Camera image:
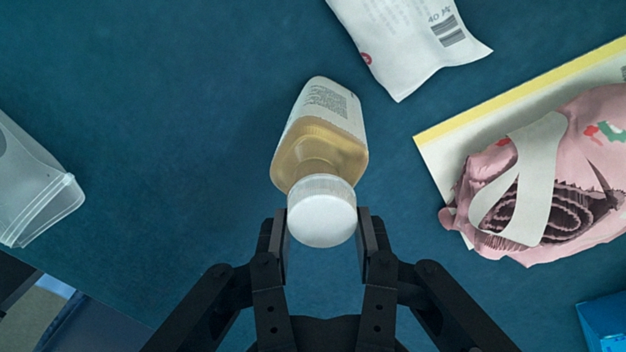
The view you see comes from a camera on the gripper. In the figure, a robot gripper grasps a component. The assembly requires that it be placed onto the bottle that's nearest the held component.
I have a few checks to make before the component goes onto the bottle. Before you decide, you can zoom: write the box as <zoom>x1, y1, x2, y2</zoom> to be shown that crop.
<zoom>240, 120, 390, 270</zoom>
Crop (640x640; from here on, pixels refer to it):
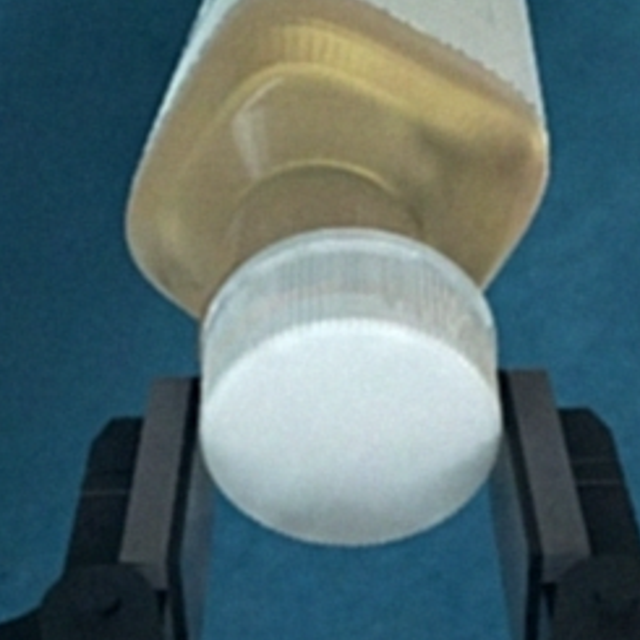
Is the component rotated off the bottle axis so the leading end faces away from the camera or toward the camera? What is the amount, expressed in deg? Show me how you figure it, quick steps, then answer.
If it were straight, the component would be seen about 33° from end-on
It's seen about 38° from end-on
Its back end leans 38 - 33 = 5° away from the camera, so its leading end points toward the camera
Answer: 5 degrees toward
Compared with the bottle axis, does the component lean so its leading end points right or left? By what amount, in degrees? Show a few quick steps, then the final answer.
Leading end at (348, 348)
10 mm back along its center line: (349, 397)
If it were straight, that would be at (344, 391)
The difference has a component of 5.6 px right
At about 8.08 px/mm, that's 5.6 / 8.08 = 0.7 mm
Its back end leans asin(0.7 / 10) = 4° that way, so its leading end points left
Answer: 4 degrees left
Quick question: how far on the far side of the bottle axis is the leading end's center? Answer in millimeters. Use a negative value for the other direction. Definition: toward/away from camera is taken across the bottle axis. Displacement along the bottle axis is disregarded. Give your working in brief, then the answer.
Leading end at (348, 348), bottle at (314, 344)
Gap along the axis ≈ 7.6 mm
Pushed straight on, it lands at (350, 317)
Its miss has a component of 30.2 px toward the camera
Scale that way ≈ 6.27 px/mm
Offset = 30.2 / 6.27 = 4.8 mm
Answer: -4.8
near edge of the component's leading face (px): (363, 226)
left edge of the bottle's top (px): (196, 331)
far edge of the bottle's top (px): (304, 439)
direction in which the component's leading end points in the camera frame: [0.01, -0.56, 0.83]
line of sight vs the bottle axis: 33 degrees
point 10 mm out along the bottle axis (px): (309, 385)
